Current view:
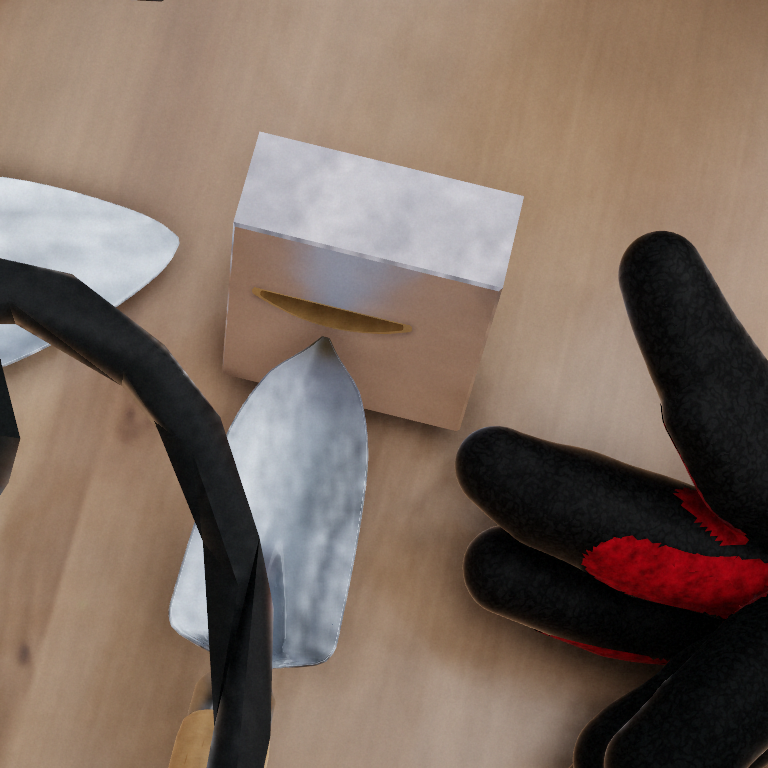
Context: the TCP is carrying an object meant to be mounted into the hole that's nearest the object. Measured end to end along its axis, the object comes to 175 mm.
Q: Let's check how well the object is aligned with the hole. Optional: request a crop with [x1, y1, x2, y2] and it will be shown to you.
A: [140, 260, 580, 700]
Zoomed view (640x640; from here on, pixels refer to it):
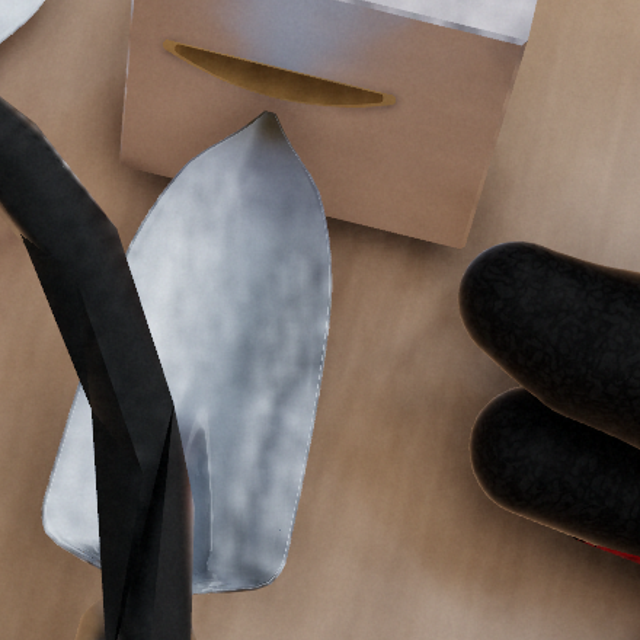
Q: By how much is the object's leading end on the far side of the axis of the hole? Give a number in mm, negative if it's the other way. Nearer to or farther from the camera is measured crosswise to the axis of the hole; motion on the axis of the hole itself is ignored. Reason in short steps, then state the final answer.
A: Leading end at [270, 112], hole at [277, 82]
Gap along the axis ≈ 1.4 mm
Pushed straight in, it lands at [272, 103]
Its miss has a component of 20.9 px further from the camera
Scale that way ≈ 3.27 px/mm
Offset = 20.9 / 3.27 = 6.4 mm
Answer: +6.4
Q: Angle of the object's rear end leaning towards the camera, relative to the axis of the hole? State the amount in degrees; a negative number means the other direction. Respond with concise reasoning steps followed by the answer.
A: Leading end at [270, 112]
50 mm back along its center line: [187, 438]
If it were straight, that would be at [180, 452]
The difference has a component of 12.9 px nearer to the camera
At about 2.69 px/mm, that's 12.9 / 2.69 = 4.8 mm
Its rear end leans asin(4.8 / 50) = 6° that way, so its leading end points further from the camera
Answer: +6
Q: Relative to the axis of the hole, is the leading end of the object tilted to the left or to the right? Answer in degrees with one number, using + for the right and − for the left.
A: 0
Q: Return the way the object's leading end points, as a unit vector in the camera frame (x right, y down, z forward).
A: [0.20, -0.84, 0.50]
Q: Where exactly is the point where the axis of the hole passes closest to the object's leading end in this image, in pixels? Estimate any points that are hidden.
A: [275, 92]
